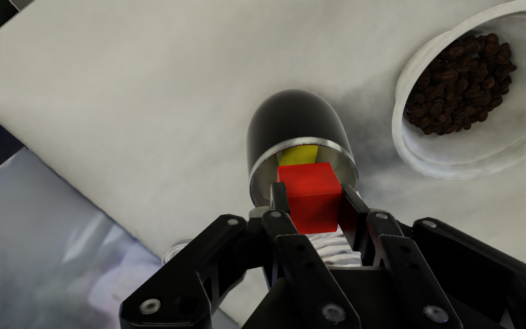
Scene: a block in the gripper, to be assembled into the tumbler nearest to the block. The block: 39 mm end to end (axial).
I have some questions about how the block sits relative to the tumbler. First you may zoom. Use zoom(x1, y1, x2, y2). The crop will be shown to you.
zoom(180, 60, 380, 260)
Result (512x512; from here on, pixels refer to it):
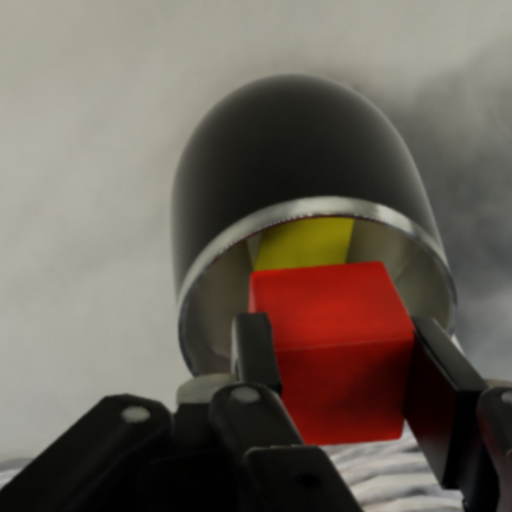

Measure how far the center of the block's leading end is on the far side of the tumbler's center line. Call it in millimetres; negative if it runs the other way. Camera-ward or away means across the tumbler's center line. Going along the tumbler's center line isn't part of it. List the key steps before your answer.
Leading end at (311, 309), tumbler at (317, 330)
Gap along the axis ≈ 4.7 mm
Pushed straight in, it lands at (309, 298)
Its miss has a component of 32.1 px toward the camera
Scale that way ≈ 2.76 px/mm
Offset = 32.1 / 2.76 = 11.6 mm
Answer: -11.6

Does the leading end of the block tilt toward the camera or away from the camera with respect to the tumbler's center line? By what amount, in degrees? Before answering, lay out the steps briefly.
Leading end at (311, 309)
30 mm back along its center line: (328, 383)
If it were straight, that would be at (327, 389)
The difference has a component of 5.0 px toward the camera
At about 3.04 px/mm, that's 5.0 / 3.04 = 1.6 mm
Its back end leans asin(1.6 / 30) = 3° that way, so its leading end points away from the camera
Answer: away, 3 degrees

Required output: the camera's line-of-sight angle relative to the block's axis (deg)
36 degrees

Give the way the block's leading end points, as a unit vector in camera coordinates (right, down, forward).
[-0.01, -0.53, 0.85]

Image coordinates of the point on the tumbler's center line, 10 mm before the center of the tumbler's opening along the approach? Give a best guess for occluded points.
(321, 354)

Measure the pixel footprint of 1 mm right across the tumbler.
3.6
